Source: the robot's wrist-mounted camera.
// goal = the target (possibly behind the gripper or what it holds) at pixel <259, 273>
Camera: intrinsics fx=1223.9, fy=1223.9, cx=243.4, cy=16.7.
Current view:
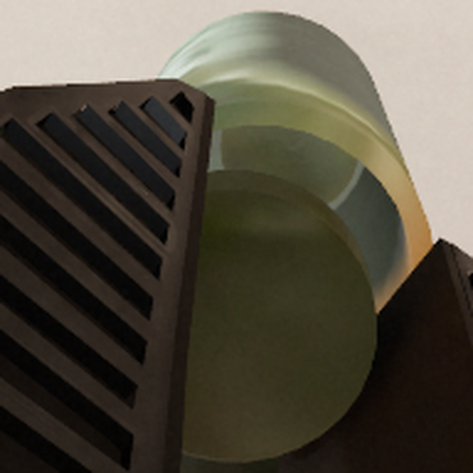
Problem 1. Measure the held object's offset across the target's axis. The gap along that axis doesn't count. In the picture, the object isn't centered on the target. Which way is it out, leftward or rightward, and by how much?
Leftward, 2.4 mm
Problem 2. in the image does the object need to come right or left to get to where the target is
right
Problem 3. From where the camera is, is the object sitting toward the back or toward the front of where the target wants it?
front
